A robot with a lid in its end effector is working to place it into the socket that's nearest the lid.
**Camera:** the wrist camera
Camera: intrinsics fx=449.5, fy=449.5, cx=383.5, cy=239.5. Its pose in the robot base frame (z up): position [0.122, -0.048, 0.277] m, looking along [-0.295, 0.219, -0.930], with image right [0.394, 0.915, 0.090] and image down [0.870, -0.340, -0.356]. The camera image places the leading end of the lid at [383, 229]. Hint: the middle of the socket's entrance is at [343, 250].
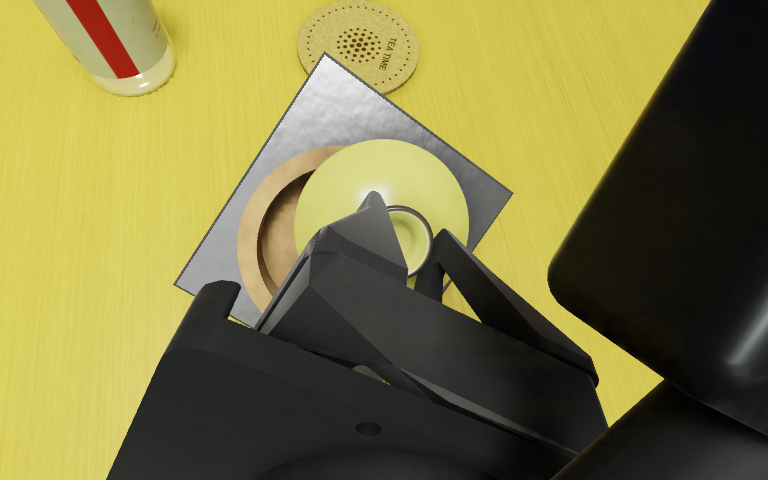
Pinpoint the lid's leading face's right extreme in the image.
[467, 227]

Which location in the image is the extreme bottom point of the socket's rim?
[345, 330]

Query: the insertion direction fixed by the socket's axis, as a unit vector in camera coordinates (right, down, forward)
[-0.15, -0.19, 0.97]

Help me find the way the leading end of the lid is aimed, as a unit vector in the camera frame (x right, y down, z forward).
[-0.15, -0.19, 0.97]

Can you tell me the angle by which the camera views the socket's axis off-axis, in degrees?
13°

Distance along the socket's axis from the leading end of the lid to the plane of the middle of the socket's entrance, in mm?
Unclear from nearly end-on: about 0 to 19 mm. A side view would settle it.

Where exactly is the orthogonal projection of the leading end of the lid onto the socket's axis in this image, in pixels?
[345, 256]

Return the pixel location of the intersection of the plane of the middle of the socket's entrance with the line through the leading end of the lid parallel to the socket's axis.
[379, 224]

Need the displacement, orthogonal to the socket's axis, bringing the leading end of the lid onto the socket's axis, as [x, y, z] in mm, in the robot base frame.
[4.0, -19.1, -5.4]

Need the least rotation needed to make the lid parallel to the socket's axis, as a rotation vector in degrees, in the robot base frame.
[0, 0, 0]

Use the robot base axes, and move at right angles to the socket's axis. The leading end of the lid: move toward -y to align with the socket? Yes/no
yes

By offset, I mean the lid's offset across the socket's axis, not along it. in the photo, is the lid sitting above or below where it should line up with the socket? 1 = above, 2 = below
1

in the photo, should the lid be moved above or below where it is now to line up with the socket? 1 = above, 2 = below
2

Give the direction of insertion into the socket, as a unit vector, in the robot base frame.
[-0.51, 0.14, -0.85]
